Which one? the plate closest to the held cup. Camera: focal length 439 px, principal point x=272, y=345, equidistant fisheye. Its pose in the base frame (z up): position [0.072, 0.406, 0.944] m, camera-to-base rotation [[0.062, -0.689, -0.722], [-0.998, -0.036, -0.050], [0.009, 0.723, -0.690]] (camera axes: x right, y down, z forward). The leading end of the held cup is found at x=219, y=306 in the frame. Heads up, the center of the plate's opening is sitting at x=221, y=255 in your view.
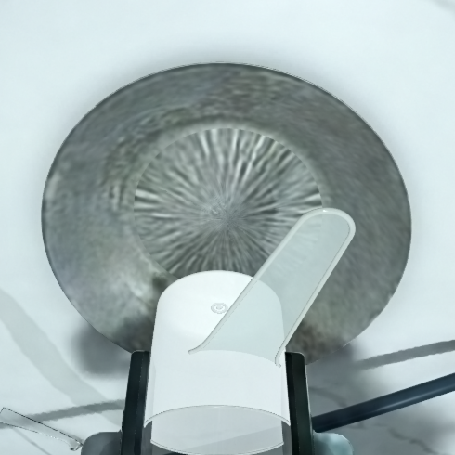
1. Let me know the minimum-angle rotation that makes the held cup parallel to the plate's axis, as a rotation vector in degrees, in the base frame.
[-3, 13, 0]
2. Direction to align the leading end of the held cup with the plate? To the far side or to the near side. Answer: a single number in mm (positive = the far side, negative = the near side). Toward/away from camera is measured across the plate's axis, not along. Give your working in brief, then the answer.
Leading end at x=219, y=306, plate at x=221, y=255
Gap along the axis ≈ 6.8 mm
Pushed straight in, it lands at x=220, y=294
Its miss has a component of 39.4 px to the far side
Scale that way ≈ 2.2 px/mm
Offset = 39.4 / 2.2 = 17.9 mm
=> -17.9
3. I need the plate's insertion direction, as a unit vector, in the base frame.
[0.00, 0.00, -1.00]
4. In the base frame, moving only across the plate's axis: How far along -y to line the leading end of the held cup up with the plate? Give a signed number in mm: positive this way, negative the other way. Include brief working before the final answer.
Move right ≈ -1.6 mm, along [-0.12, -0.99, 0.00]
Move to the far side ≈ -17.9 mm, along [-0.99, 0.12, 0.00]
y: -1.6 × -0.99 + -17.9 × 0.12 = -0.6 mm
=> 0.6
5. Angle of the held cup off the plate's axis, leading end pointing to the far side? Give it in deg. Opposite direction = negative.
-13
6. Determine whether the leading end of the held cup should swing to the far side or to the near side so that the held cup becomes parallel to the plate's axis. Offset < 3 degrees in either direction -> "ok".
Far side
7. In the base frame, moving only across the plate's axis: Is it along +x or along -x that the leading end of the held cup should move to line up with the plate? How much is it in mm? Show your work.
Move right ≈ -1.6 mm, along [-0.12, -0.99, 0.00]
Move to the far side ≈ -17.9 mm, along [-0.99, 0.12, 0.00]
x: -1.6 × -0.12 + -17.9 × -0.99 = 17.9 mm
=> 17.9 mm +x
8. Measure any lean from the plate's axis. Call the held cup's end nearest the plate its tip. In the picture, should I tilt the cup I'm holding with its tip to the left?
No
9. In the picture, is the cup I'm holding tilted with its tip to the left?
Yes
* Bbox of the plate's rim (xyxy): [44, 67, 408, 375]
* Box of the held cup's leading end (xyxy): [159, 267, 279, 338]
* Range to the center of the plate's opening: 15.3 cm
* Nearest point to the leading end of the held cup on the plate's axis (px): x=220, y=266
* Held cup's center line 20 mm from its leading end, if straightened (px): x=214, y=346
